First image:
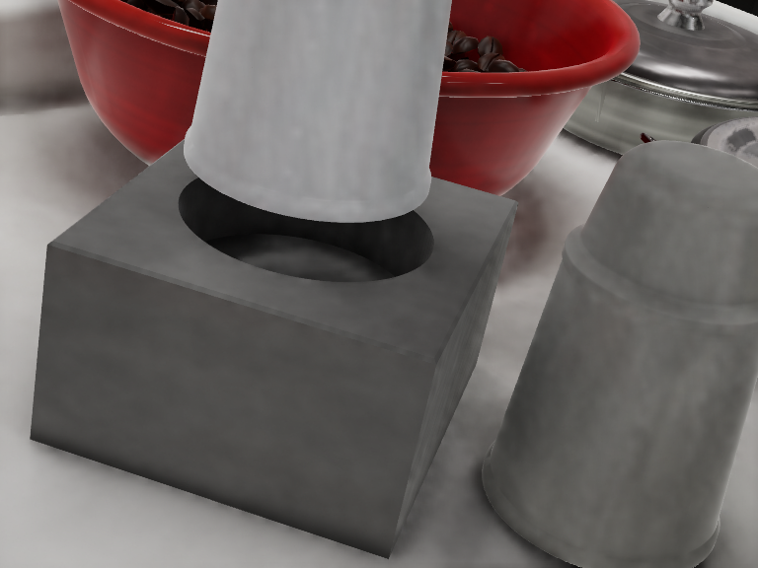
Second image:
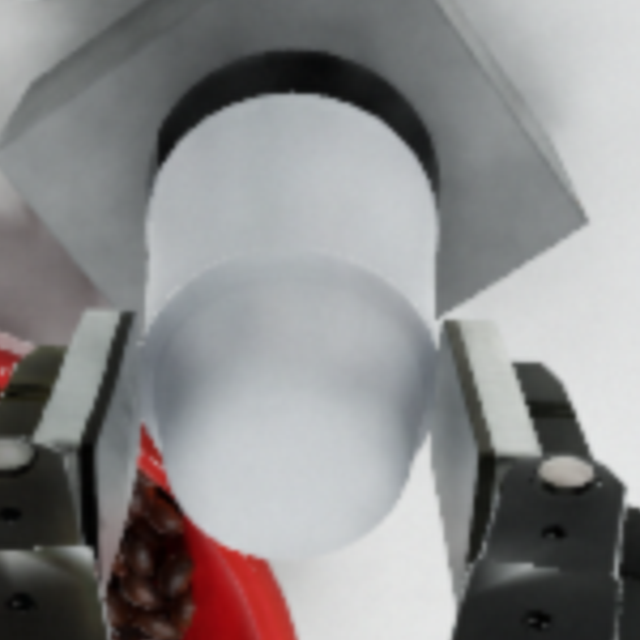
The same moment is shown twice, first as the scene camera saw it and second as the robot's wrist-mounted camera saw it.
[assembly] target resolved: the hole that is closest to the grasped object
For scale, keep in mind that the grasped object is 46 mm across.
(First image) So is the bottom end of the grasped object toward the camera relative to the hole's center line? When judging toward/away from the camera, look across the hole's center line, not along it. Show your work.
The first image: leading end at (307,168), hole at (307,219)
The second image: leading end at (291,229), hole at (293,190)
Let g be the gap along the axis, d the offset away from the first image's camera, and s the offset to the right in the first image
s ≈ -1.8 mm
In the first image it looks 9.3 mm out along the axis: 0.91 g + 0.42 d = 9.3
In the second image it looks 0.0 mm across the axis (right is positive): -0.62 d - 0.78 s = 0.0
Solving: g = 9.2 mm, d = 2.3 mm
Answer: no
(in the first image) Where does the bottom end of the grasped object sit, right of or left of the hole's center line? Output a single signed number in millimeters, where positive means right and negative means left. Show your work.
Leading end at (307,168), hole at (307,219)
Gap along the axis ≈ 9.2 mm
Pushed straight in, it lands at (299,212)
Its miss has a component of 9.5 px left
Scale that way ≈ 5.33 px/mm
Offset = 9.5 / 5.33 = 1.8 mm
Answer: -1.8
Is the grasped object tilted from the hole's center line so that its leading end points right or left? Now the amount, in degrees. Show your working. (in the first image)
Leading end at (307,168)
20 mm back along its center line: (324,66)
If it were straight, that would be at (325,66)
The difference has a component of 0.8 px left
At about 5.6 px/mm, that's 0.8 / 5.6 = 0.1 mm
Its tail end leans asin(0.1 / 20) = 0° that way
Answer: 0 deg
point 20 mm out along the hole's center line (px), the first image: (326,120)
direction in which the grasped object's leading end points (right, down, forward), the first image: [-0.18, 0.87, 0.45]
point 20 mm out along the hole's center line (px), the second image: (291,240)
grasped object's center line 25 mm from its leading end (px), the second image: (290,299)
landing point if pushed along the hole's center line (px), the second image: (292,206)
